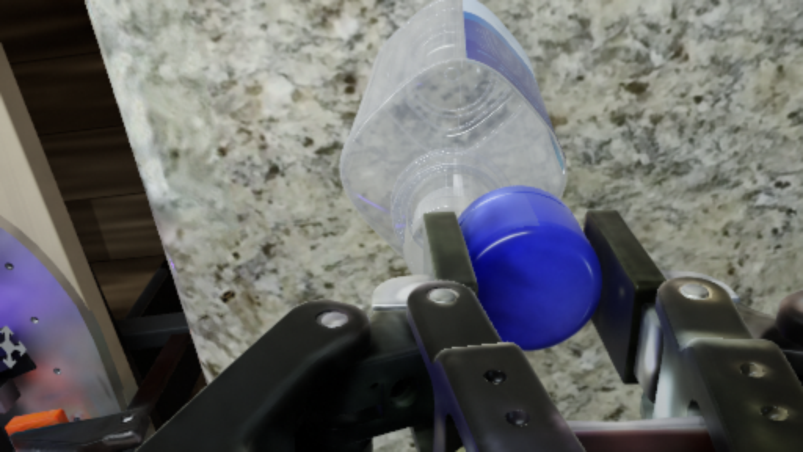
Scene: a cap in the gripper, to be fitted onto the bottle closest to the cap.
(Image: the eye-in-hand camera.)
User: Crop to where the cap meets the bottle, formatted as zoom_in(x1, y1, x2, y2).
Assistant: zoom_in(340, 70, 680, 410)
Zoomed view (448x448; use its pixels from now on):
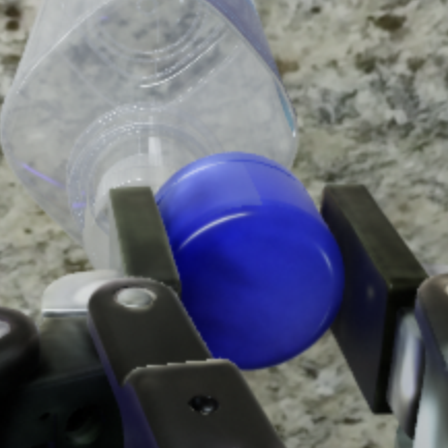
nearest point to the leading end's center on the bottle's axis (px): [148, 275]
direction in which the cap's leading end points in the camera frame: [-0.04, -0.39, 0.92]
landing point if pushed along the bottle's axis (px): [223, 198]
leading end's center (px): [228, 233]
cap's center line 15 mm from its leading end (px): [244, 271]

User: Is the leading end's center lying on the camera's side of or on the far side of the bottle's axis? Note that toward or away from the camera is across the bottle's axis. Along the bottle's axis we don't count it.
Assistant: camera's side
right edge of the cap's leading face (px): [315, 223]

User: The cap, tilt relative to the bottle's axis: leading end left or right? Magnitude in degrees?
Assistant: 6 degrees left

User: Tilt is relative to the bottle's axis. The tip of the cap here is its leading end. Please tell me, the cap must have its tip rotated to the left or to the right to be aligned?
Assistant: To the right.
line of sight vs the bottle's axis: 28 degrees

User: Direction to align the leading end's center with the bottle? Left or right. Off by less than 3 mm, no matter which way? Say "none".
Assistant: left

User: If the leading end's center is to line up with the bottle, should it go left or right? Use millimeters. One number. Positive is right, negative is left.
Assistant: -15
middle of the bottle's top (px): [147, 237]
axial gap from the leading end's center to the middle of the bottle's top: 14 mm
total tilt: 6 degrees
